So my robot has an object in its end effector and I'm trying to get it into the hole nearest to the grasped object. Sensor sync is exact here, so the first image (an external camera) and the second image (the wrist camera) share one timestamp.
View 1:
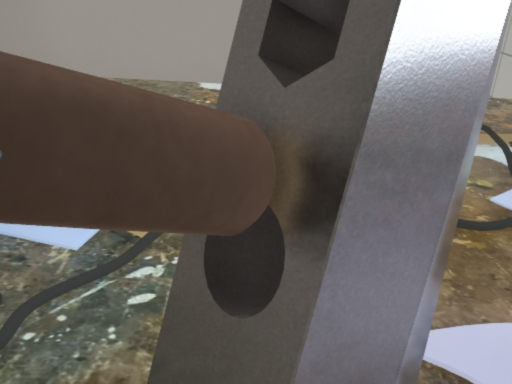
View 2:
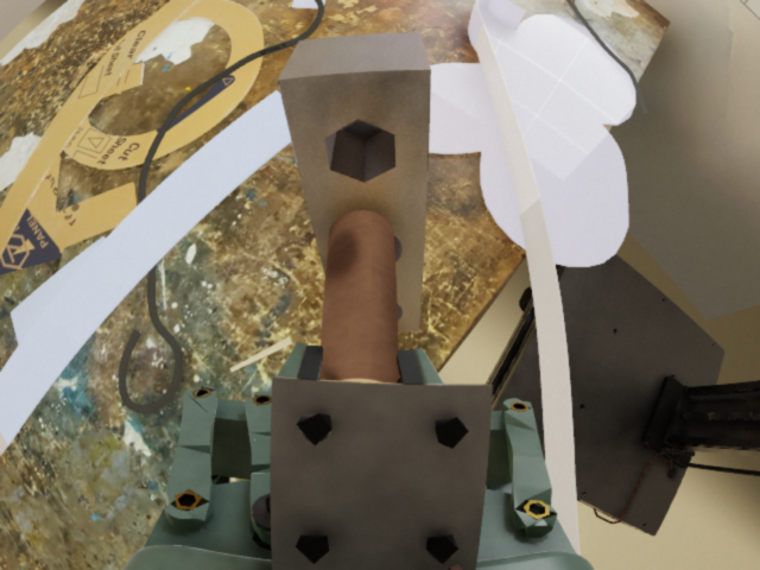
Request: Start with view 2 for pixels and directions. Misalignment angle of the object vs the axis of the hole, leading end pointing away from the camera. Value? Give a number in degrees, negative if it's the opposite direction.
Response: -1

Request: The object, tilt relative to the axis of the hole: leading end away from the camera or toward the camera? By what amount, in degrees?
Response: Toward, 1 degree

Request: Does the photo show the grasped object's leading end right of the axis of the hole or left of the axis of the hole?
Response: Left

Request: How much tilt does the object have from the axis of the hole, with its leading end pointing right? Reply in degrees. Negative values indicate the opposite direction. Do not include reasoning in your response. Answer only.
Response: -1

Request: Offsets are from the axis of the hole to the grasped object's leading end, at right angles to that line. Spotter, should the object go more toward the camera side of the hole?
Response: No

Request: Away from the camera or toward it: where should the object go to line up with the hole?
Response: Away from it
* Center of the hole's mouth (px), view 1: x=240, y=255
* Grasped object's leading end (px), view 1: x=239, y=177
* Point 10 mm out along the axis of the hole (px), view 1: x=214, y=253
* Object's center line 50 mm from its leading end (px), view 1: x=74, y=150
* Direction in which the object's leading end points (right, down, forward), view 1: [0.73, 0.10, 0.68]
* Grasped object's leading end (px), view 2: x=361, y=229
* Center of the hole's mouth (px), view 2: x=371, y=250
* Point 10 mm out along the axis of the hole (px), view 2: x=371, y=263
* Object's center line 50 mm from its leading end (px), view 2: x=360, y=309
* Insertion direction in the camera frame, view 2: [0.00, -0.81, 0.59]
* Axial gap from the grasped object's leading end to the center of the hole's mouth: 5.0 mm
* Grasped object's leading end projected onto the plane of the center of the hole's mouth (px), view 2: x=362, y=223
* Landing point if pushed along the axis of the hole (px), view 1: x=252, y=179
